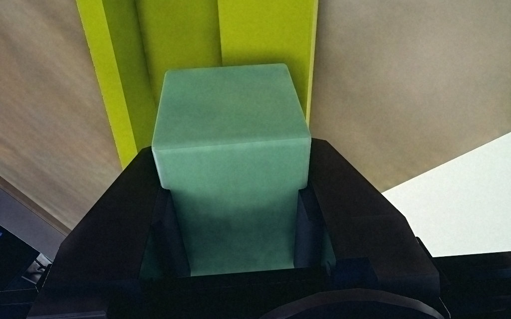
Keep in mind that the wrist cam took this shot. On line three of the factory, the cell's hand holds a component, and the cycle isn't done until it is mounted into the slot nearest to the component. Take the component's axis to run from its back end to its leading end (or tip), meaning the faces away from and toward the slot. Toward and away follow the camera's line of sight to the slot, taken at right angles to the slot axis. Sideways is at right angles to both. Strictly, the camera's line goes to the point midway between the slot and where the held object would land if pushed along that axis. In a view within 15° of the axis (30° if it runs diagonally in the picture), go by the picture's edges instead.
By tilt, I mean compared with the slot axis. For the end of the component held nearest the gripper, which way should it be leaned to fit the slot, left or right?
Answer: left
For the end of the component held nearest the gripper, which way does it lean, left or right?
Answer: right
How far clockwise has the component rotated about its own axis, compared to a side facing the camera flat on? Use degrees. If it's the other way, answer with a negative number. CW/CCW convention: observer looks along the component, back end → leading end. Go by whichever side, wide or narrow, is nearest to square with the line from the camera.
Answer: -1
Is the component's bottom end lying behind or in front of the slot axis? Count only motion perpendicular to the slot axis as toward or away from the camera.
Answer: Behind
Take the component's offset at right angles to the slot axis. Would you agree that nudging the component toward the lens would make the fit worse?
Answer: No
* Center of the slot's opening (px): (174, 101)
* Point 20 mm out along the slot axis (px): (145, 135)
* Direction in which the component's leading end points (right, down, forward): [-0.08, -0.65, 0.76]
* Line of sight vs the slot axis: 35°
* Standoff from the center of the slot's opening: 9.7 mm
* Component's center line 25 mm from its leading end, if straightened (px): (208, 224)
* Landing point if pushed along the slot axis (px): (241, 146)
